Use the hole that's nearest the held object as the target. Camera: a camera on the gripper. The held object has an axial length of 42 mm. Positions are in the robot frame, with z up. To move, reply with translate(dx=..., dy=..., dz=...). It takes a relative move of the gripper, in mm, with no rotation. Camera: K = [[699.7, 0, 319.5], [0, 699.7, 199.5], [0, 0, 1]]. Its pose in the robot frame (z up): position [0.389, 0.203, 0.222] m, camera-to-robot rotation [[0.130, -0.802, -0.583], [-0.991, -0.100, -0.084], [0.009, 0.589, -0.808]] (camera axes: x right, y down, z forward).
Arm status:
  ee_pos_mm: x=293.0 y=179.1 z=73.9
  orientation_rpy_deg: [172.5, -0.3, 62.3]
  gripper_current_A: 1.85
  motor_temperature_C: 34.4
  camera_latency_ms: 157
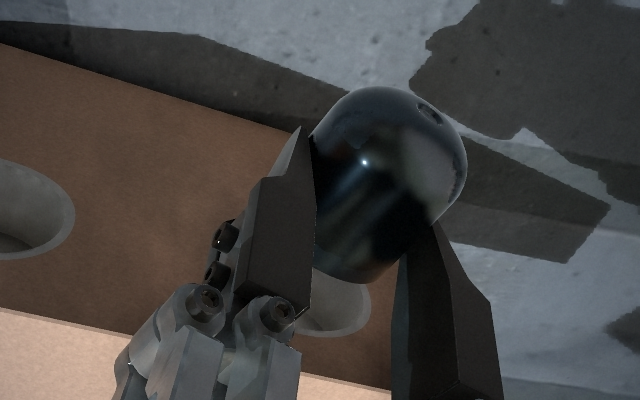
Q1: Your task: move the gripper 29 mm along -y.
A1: translate(dx=0.0, dy=-29.0, dz=0.0)
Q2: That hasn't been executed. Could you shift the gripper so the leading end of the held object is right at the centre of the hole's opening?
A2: translate(dx=-14.0, dy=5.6, dz=4.3)
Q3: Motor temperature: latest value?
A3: 34.4 C
